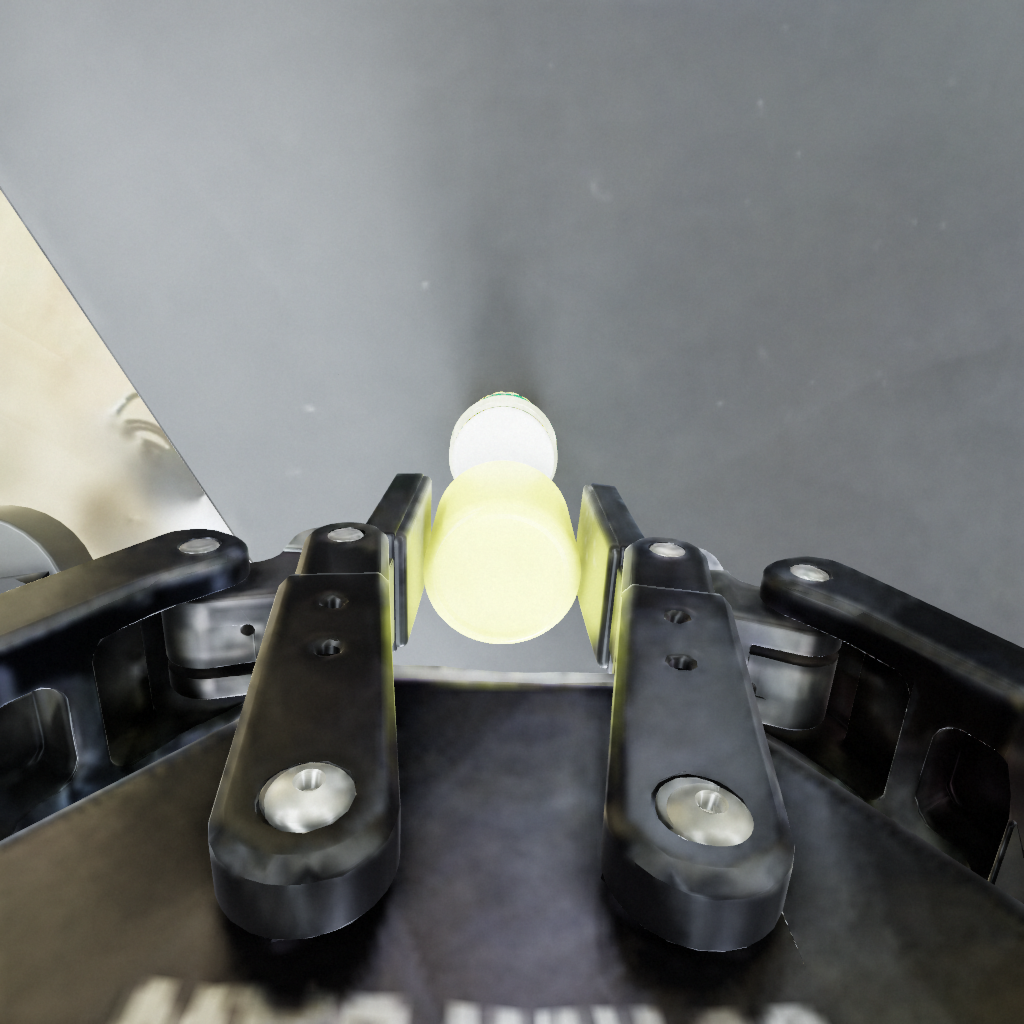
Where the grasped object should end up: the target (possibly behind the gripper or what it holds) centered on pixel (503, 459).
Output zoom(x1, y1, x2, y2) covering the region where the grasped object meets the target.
zoom(280, 310, 630, 660)
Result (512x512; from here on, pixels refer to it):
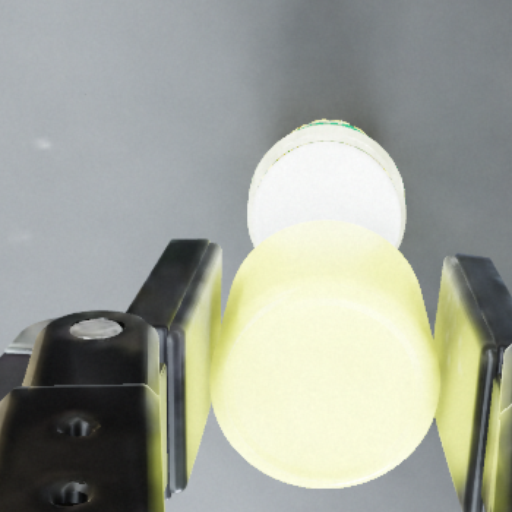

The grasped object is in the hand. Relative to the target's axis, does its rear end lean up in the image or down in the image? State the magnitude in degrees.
Down, 8.4 degrees

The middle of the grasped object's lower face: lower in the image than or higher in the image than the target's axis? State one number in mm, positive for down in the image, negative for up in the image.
14.1
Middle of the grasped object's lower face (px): [325, 314]
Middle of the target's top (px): [326, 218]
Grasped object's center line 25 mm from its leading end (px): [325, 377]
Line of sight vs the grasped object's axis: 20.1 degrees
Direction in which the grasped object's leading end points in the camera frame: [-0.01, -0.33, 0.95]
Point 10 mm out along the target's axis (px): [326, 225]

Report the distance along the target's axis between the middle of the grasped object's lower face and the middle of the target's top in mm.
Hard to tell from nearly end-on: roughly 4 to 22 mm. A side view would help.
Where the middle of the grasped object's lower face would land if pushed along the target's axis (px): [325, 302]
